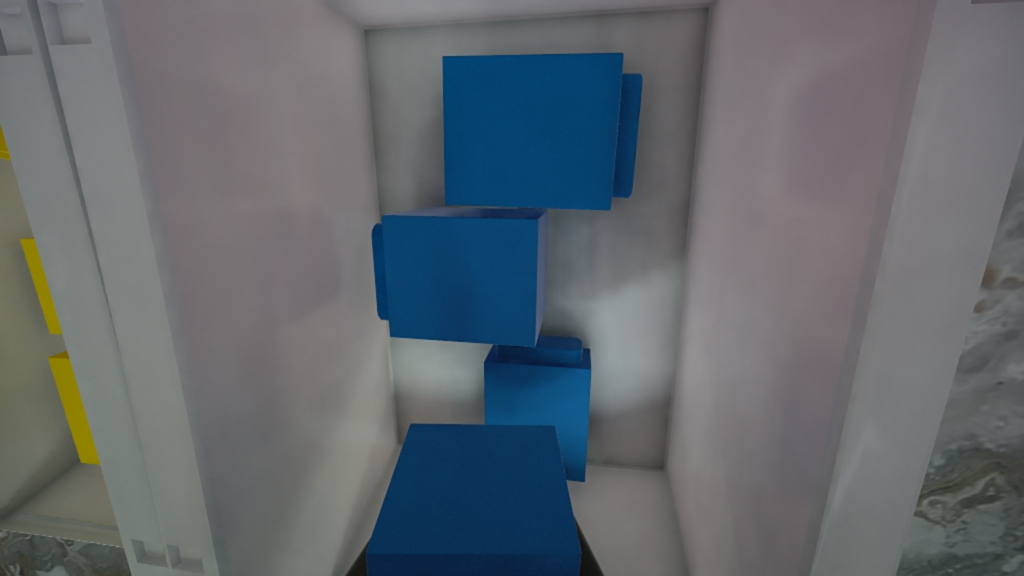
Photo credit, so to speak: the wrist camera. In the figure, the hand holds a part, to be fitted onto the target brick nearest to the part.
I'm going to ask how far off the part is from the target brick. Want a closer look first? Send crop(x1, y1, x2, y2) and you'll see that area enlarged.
crop(340, 186, 730, 576)
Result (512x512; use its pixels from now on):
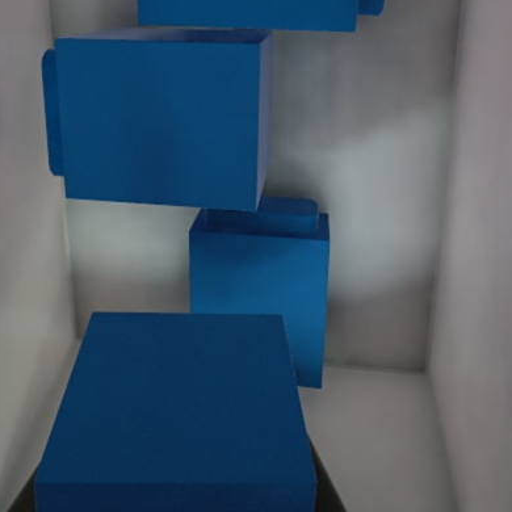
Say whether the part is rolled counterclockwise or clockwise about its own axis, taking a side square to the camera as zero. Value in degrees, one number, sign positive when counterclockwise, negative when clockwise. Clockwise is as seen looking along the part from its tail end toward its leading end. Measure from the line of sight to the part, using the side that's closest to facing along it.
2
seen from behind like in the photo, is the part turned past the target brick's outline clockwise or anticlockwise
clockwise
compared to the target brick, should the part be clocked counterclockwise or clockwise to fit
counterclockwise
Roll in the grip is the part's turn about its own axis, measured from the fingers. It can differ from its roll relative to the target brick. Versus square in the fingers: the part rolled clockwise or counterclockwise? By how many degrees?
clockwise, 2 degrees
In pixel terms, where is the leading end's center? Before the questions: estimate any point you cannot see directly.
(186, 406)
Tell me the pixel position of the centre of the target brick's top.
(256, 311)
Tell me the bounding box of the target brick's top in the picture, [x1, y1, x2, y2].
[187, 229, 331, 390]
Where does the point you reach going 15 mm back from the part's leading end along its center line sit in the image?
(182, 481)
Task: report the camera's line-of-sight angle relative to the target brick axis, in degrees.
33 degrees
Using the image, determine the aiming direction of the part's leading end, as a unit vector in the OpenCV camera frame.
[-0.03, -0.29, 0.96]
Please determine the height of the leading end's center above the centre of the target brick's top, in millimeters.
32.8 mm
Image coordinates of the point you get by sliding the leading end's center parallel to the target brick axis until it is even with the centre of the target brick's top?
(218, 305)
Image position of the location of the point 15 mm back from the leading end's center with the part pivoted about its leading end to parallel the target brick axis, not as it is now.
(163, 477)
